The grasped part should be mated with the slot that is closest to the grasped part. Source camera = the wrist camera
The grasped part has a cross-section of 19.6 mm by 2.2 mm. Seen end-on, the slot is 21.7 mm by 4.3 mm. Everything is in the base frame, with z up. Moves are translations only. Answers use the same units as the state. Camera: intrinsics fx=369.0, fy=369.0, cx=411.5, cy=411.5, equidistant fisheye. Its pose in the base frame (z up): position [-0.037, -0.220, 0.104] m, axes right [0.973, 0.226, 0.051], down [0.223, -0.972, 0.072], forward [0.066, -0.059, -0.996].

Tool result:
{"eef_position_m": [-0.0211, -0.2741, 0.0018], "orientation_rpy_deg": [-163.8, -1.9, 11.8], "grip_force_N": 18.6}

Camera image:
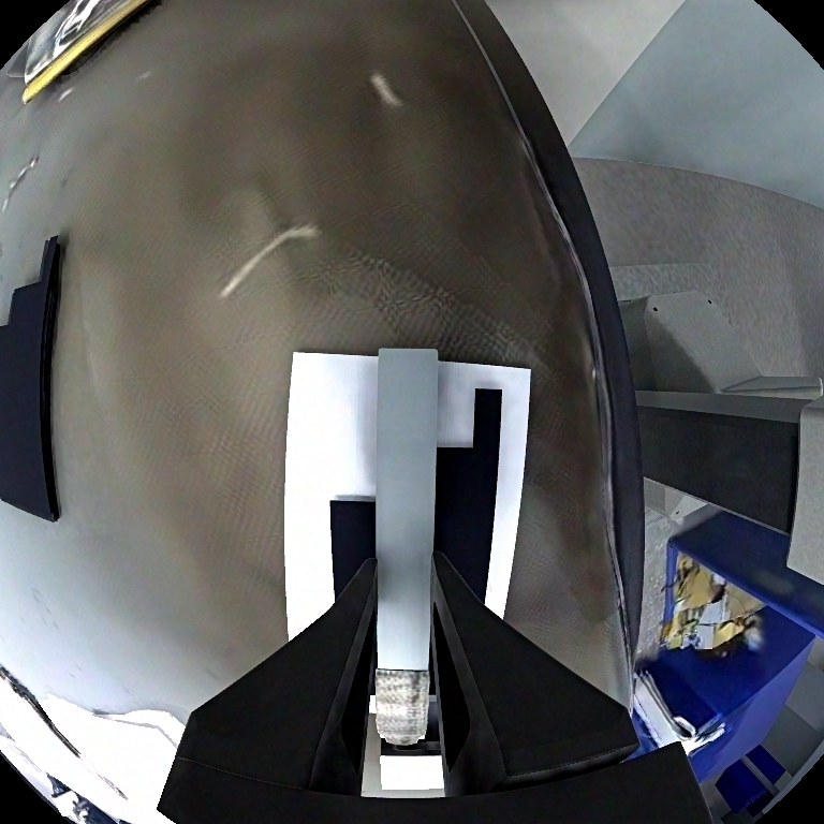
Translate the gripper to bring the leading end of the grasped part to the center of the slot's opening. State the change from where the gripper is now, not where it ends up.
[0.0086, -0.0009, -0.0001]
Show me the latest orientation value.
[-163.8, -1.9, 11.8]
